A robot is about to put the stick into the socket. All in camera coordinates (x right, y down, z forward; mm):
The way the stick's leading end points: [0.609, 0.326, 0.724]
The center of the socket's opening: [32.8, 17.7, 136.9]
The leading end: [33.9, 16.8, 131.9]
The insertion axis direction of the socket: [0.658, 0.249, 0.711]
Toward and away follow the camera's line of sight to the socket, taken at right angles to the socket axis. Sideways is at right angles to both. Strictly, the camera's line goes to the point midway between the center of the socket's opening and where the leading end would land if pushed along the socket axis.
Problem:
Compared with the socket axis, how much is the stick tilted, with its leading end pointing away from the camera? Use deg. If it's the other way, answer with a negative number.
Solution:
2
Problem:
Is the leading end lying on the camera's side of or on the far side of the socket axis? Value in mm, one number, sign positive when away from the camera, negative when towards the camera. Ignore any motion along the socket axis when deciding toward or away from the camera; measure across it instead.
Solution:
-4.0
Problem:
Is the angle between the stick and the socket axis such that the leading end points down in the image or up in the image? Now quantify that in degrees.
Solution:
down, 5 degrees
